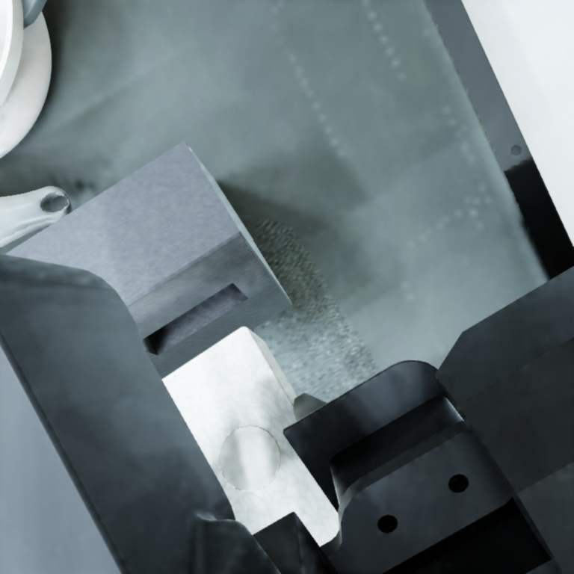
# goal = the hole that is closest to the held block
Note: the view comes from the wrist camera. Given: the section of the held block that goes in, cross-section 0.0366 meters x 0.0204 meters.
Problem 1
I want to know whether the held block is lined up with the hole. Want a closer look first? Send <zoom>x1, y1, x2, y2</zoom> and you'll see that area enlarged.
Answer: <zoom>30, 240, 360, 570</zoom>
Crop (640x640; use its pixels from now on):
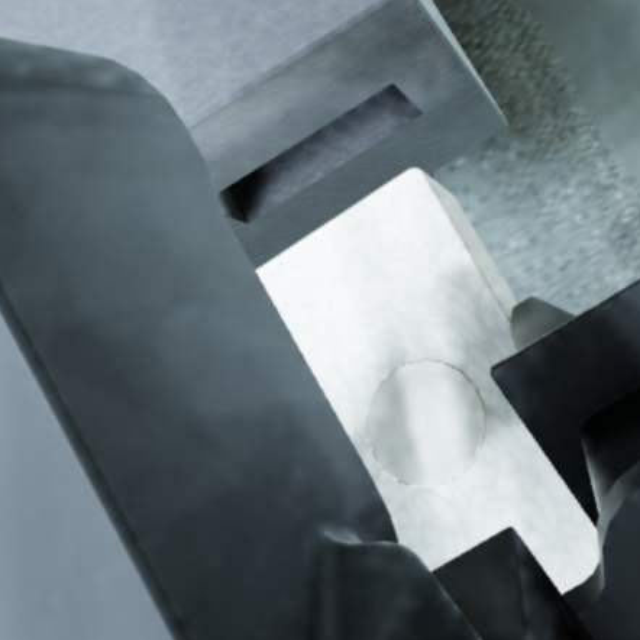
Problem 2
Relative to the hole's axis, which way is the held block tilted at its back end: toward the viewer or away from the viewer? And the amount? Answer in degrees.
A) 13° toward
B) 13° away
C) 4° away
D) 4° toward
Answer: D
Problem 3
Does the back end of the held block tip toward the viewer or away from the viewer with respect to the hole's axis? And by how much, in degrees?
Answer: 4° toward
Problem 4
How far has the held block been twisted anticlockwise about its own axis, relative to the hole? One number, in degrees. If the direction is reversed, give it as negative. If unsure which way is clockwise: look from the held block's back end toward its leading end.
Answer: 1
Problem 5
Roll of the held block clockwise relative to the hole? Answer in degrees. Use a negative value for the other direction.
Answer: -1
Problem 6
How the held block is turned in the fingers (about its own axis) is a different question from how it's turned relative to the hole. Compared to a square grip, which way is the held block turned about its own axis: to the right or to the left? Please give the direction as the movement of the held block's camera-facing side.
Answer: Right
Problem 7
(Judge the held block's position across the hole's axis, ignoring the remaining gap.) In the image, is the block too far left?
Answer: Yes
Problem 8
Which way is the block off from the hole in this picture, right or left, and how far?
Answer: Left, 2.4 mm
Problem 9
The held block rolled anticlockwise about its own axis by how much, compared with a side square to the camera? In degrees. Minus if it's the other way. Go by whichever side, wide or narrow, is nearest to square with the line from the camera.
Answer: 13
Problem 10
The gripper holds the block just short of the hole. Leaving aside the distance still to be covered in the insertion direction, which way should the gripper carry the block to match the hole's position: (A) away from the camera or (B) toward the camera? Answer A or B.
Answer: A
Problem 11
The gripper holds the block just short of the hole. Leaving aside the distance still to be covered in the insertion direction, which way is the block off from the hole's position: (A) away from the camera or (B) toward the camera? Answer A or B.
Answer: B
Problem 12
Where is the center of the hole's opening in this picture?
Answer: (316, 157)
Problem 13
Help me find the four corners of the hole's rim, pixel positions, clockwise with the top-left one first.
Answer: (198, 205), (392, 83), (423, 113), (247, 224)
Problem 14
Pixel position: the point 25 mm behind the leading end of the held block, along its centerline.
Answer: (414, 367)
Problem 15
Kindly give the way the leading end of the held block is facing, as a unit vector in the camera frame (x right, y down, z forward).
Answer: [-0.50, -0.78, 0.37]
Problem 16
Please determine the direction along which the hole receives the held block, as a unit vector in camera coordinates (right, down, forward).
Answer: [-0.50, -0.81, 0.30]
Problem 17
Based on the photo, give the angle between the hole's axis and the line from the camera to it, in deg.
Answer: 71
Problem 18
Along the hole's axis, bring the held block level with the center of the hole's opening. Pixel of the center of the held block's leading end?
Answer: (302, 161)
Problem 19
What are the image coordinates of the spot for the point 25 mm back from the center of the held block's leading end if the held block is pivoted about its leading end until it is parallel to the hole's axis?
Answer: (416, 368)
